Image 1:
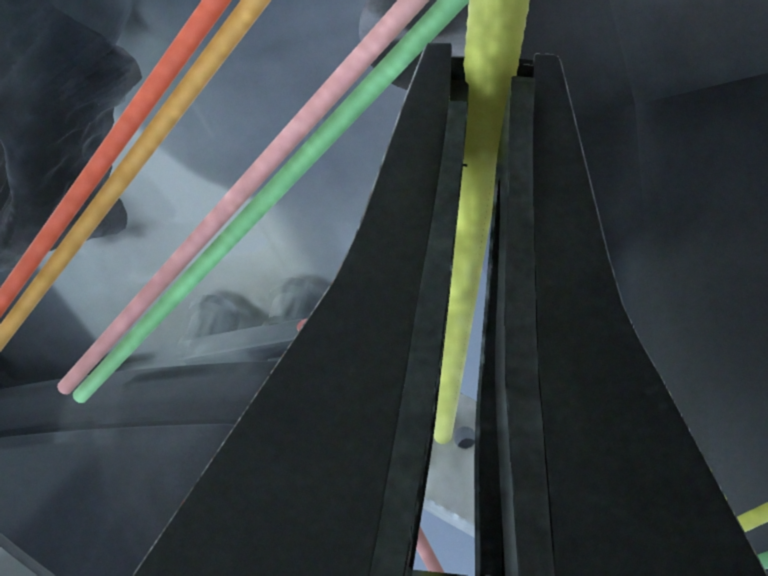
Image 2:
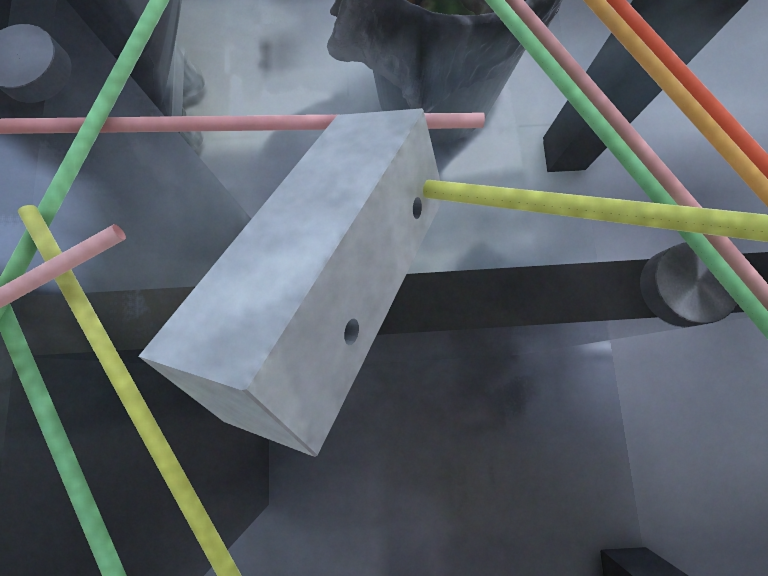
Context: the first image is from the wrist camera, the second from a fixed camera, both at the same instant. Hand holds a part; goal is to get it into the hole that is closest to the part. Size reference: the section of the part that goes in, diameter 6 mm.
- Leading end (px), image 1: (442, 434)
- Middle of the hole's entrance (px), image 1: (464, 437)
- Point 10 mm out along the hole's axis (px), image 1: (462, 429)
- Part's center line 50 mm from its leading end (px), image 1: (447, 398)
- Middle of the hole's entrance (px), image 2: (417, 208)
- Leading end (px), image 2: (427, 189)
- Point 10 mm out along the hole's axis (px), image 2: (446, 209)
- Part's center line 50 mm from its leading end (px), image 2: (590, 207)
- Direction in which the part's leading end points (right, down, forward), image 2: [-0.83, -0.22, 0.51]
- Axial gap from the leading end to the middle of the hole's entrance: 2 mm
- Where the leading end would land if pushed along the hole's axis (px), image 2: (421, 188)
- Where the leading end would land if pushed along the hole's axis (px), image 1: (443, 436)
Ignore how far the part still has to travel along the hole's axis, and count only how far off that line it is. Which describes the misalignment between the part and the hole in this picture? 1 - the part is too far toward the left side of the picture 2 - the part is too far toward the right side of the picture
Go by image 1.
1
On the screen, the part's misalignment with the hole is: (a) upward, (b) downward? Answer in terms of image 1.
(a) upward
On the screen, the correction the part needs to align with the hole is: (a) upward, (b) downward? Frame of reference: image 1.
(b) downward
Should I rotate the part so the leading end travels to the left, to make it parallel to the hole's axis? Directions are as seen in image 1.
No
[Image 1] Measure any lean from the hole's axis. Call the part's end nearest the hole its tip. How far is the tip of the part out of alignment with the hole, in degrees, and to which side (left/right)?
6.1 degrees, left
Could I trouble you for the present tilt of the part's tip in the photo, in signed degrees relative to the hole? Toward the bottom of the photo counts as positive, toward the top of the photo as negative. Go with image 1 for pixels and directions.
-2.6°
